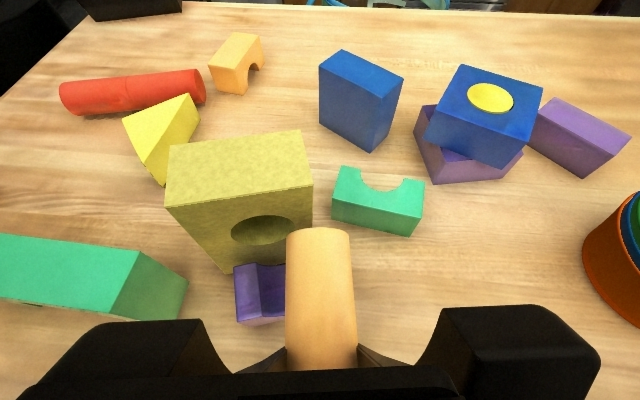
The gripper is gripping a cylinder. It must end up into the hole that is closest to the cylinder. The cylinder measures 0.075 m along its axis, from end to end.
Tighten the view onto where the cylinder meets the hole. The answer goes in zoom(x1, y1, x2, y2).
zoom(210, 100, 510, 400)
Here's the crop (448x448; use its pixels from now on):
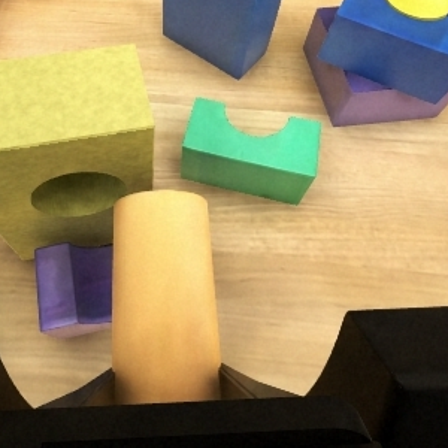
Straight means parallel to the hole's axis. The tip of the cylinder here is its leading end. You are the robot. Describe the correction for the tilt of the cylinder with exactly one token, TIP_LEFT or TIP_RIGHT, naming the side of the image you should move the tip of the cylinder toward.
TIP_LEFT
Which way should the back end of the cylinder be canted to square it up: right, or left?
It should be canted right.
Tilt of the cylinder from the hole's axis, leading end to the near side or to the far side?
near side
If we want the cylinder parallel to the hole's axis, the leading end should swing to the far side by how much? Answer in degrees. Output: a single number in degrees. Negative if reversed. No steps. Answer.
8
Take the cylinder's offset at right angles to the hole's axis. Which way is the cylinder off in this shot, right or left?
It's off to the right.
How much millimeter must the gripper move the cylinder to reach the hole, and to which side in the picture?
33.0 mm to the left
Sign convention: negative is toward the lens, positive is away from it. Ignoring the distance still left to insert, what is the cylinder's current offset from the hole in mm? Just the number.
-8.6
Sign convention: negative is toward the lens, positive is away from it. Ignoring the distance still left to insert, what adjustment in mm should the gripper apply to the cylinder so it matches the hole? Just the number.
8.6
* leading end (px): (160, 204)
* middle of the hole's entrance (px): (79, 196)
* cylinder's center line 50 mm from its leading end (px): (163, 337)
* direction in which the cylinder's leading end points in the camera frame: [-0.03, -0.91, 0.41]
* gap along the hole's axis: 14.3 mm
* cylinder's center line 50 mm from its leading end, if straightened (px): (189, 333)
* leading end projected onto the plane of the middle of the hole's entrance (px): (153, 174)
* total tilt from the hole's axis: 13 deg
